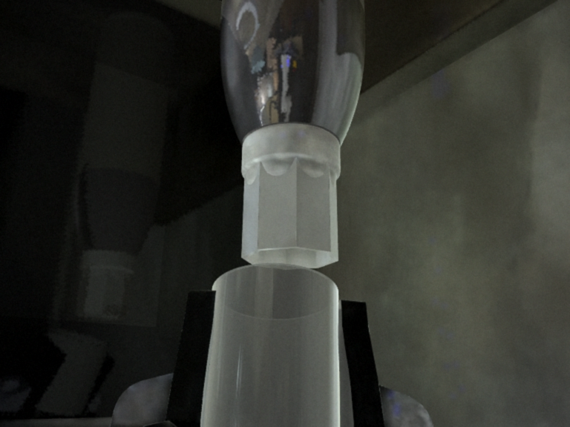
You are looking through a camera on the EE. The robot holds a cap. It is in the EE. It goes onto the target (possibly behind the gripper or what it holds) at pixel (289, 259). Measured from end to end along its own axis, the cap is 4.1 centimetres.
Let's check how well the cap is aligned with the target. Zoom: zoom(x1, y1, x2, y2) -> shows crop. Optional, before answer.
zoom(80, 107, 400, 427)
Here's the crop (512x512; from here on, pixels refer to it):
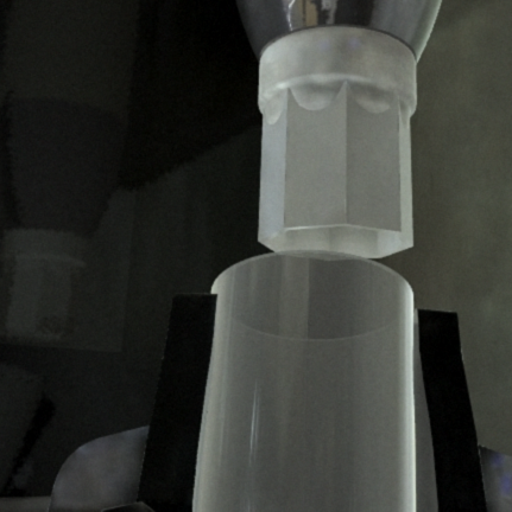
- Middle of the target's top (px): (335, 243)
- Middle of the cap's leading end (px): (312, 300)
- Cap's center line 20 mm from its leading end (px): (308, 411)
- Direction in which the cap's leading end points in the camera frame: [0.02, -0.81, 0.58]
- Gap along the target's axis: 0.0127 m
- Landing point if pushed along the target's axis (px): (313, 231)
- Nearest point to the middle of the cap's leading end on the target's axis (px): (335, 309)

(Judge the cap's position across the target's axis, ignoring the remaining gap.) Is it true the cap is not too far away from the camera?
Yes

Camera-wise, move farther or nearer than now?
Farther

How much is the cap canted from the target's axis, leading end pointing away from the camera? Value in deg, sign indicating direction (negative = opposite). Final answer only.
16.7

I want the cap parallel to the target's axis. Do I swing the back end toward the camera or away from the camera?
Away

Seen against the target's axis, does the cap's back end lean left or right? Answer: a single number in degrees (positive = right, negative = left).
-0.7
